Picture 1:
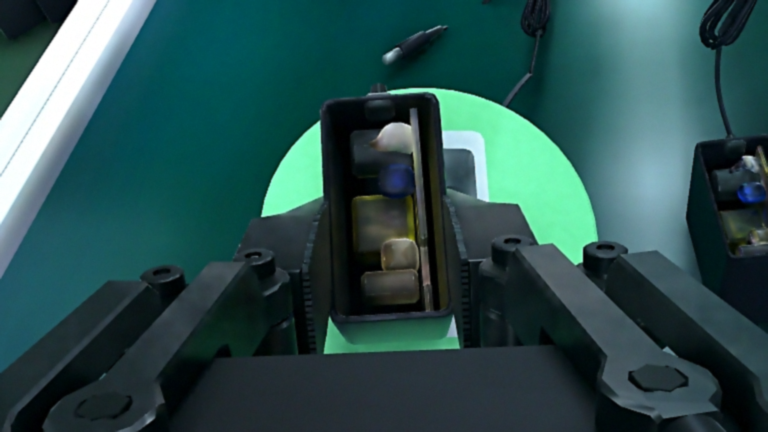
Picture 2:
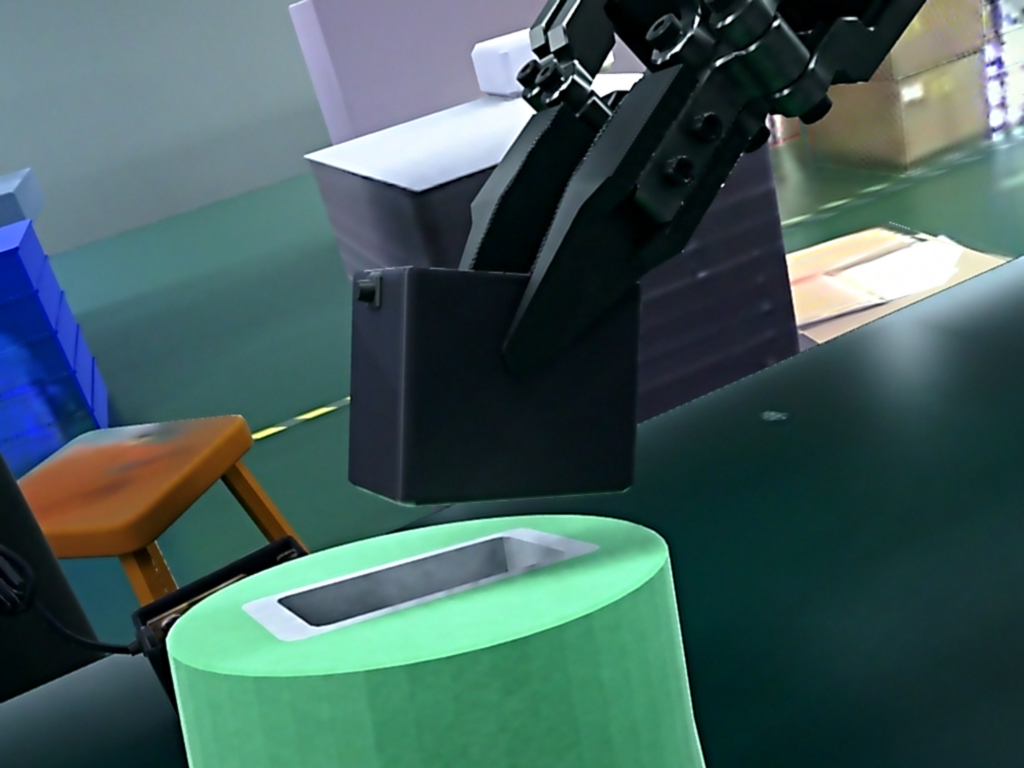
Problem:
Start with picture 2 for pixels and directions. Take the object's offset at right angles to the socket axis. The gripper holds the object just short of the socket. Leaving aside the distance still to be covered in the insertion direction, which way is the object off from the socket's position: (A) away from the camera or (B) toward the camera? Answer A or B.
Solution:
B
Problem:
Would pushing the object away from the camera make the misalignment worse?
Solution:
No
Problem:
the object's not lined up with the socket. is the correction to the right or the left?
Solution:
to the left
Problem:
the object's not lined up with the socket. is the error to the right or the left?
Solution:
to the right
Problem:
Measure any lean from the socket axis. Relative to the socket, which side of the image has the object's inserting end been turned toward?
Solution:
Left
